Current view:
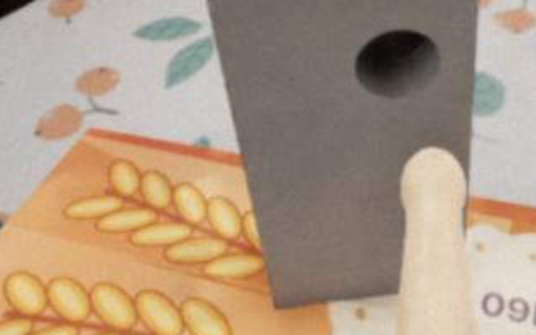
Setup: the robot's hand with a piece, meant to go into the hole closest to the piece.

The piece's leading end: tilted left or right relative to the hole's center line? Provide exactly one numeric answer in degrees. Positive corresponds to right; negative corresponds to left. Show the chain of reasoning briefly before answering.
Leading end at (432, 152)
20 mm back along its center line: (434, 257)
If it were straight, that would be at (455, 246)
The difference has a component of 22.0 px left
At about 6.46 px/mm, that's 22.0 / 6.46 = 3.4 mm
Its rear end leans asin(3.4 / 20) = 10° that way, so its leading end points right
=> 10

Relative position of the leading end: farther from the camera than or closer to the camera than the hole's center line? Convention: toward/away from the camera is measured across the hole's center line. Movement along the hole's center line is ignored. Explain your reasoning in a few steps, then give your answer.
Leading end at (432, 152), hole at (398, 65)
Gap along the axis ≈ 18.5 mm
Pushed straight in, it lands at (416, 85)
Its miss has a component of 23.6 px farther from the camera
Scale that way ≈ 3.94 px/mm
Offset = 23.6 / 3.94 = 6.0 mm
=> Farther

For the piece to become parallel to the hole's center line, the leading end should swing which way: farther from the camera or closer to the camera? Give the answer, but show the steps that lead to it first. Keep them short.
If it were straight, the piece would be seen about 47° from end-on
It's seen about 53° from end-on
Its rear end leans 53 - 47 = 6° farther from the camera, so its leading end points closer to the camera
=> Farther
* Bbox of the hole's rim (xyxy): [355, 30, 440, 97]
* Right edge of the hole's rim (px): (440, 55)
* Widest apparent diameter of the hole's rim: 87 px
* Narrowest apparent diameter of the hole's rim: 67 px
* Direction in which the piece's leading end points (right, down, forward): [0.02, -0.70, 0.71]
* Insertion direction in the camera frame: [-0.13, -0.60, 0.79]
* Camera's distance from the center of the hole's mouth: 13.6 cm
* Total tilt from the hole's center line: 11°
